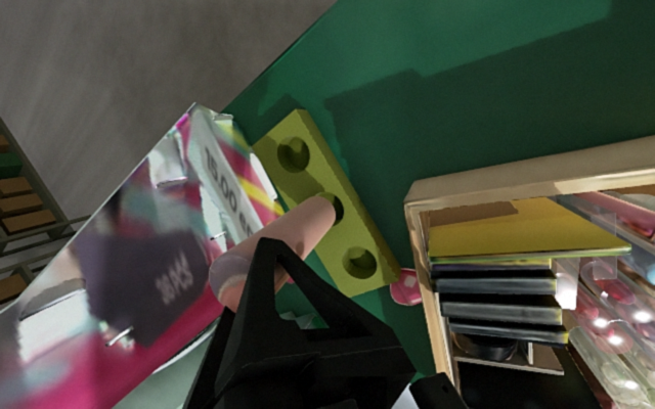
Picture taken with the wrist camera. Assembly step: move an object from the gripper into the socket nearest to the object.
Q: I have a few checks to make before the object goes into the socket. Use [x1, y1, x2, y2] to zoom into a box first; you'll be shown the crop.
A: [220, 150, 350, 280]
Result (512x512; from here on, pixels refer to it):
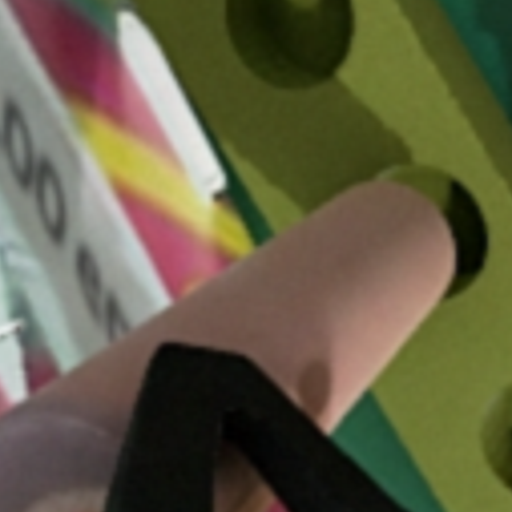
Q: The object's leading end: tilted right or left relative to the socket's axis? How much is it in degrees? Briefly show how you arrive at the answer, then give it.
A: Leading end at x=387, y=249
50 mm back along its center line: x=306, y=321
If it were straight, that would be at x=288, y=325
The difference has a component of 18.3 px right
At about 4.42 px/mm, that's 18.3 / 4.42 = 4.1 mm
Its back end leans asin(4.1 / 50) = 5° that way, so its leading end points left
So: Left, 5 degrees
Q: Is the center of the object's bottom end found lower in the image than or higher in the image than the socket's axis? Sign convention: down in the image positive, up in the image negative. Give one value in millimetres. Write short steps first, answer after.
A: Leading end at x=387, y=249, socket at x=419, y=234
Gap along the axis ≈ 17.9 mm
Pushed straight in, it lands at x=414, y=228
Its miss has a component of 5.3 px up in the image
Scale that way ≈ 3.59 px/mm
Offset = 5.3 / 3.59 = 1.5 mm
So: -1.5
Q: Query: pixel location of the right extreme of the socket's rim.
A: x=488, y=242
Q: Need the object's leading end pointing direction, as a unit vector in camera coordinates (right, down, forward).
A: [0.29, -0.26, 0.92]
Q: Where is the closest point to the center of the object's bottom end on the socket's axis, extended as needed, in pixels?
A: x=392, y=255
